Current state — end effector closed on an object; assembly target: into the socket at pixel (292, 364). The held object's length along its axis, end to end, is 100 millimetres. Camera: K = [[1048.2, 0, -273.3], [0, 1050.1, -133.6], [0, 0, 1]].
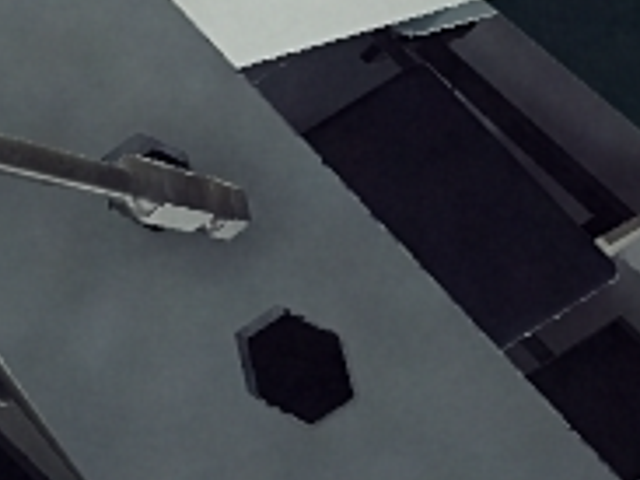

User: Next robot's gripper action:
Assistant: Swing the object's back end 14° right and 2° up in the image, pivoting on its leading end. Shift the object 2.6 mm right and 16.7 mm down in the image. Then guide it straight in.
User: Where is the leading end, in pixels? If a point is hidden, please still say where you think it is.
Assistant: x=224, y=209
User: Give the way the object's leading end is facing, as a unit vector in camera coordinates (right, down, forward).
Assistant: [0.69, 0.31, 0.65]
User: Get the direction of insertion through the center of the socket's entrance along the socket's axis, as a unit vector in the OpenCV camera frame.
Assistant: [0.51, 0.41, 0.76]
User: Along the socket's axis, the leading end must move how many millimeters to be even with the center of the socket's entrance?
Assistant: Hard to tell from nearly end-on: about 9 to 26 mm. A side view would help.
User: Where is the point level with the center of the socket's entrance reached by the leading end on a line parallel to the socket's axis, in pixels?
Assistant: x=237, y=223
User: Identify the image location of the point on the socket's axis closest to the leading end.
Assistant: x=282, y=359
